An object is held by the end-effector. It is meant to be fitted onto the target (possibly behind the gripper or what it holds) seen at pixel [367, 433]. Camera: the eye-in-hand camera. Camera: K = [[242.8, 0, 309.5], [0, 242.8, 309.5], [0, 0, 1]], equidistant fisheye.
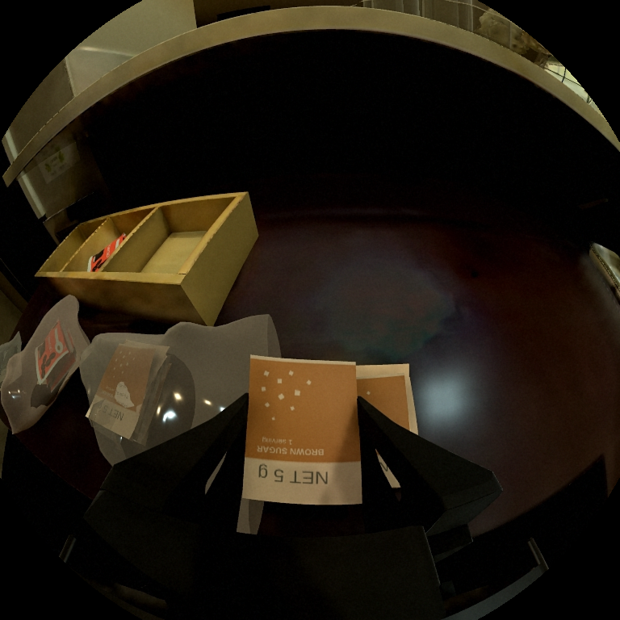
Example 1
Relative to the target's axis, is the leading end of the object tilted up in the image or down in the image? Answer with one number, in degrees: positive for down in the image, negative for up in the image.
-4

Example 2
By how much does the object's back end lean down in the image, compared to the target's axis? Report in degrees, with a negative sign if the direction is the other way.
4
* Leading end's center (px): [310, 431]
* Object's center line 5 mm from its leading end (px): [310, 430]
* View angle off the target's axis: 12 deg
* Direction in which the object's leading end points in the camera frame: [-0.02, 0.56, 0.83]
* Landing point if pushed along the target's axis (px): [312, 437]
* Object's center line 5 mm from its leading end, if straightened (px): [309, 429]
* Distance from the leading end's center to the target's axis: 28.7 mm
